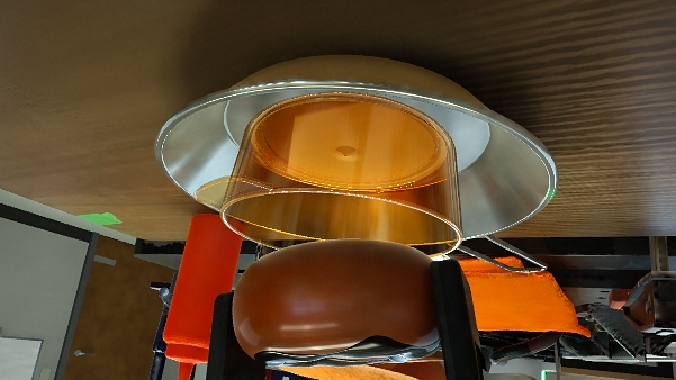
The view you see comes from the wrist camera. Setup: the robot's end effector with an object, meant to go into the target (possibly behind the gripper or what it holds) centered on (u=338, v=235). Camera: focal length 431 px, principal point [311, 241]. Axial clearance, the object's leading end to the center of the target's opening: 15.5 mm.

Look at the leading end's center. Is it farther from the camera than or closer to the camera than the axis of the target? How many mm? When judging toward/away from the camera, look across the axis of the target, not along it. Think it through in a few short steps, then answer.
Leading end at [342, 261], target at [338, 235]
Gap along the axis ≈ 15.5 mm
Pushed straight in, it lands at [347, 211]
Its miss has a component of 24.9 px closer to the camera
Scale that way ≈ 0.89 px/mm
Offset = 24.9 / 0.89 = 28.0 mm
Final answer: 28.0 mm closer

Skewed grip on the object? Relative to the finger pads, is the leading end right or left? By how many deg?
2° right

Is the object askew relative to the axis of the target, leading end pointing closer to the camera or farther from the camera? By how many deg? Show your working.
If it were straight, the object would be seen about 78° from end-on
It's seen about 73° from end-on
Its rear end leans 78 - 73 = 5° closer to the camera, so its leading end points farther from the camera
Final answer: 5° farther

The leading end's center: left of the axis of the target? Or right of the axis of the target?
Right

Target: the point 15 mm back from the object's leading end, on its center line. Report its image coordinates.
[344, 313]

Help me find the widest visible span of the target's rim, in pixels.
232

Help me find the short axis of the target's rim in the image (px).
65

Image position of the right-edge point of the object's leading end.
[424, 260]

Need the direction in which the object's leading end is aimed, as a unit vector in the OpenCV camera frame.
[-0.01, -0.94, 0.33]

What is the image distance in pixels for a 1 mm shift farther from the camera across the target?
0.7
